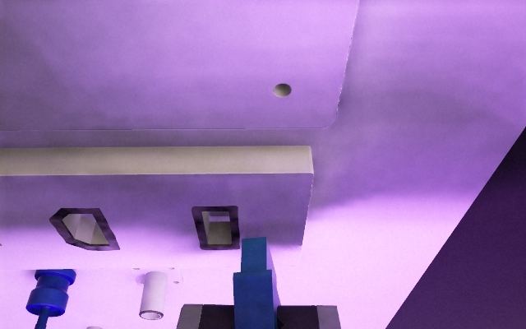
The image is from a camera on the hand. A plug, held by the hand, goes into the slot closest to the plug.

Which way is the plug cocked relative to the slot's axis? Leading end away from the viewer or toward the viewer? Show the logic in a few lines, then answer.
Leading end at (260, 258)
10 mm back along its center line: (259, 292)
If it were straight, that would be at (260, 294)
The difference has a component of 2.2 px toward the viewer
At about 1.55 px/mm, that's 2.2 / 1.55 = 1.4 mm
Its rear end leans asin(1.4 / 10) = 8° that way, so its leading end points away from the viewer
Final answer: away
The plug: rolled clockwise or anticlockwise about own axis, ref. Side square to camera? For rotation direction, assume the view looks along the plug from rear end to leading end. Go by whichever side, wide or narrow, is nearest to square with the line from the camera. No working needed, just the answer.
anticlockwise
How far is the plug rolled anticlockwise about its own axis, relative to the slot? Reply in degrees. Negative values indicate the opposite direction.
10
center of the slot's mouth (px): (217, 229)
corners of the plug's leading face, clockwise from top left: (241, 238), (266, 236), (276, 276), (254, 278)
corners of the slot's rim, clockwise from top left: (200, 211), (229, 211), (232, 246), (207, 246)
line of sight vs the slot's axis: 60°
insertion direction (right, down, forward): [-0.02, -0.78, 0.62]
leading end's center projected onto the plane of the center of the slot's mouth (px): (259, 229)
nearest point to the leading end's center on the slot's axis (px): (216, 258)
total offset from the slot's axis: 11.8 mm
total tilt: 8°
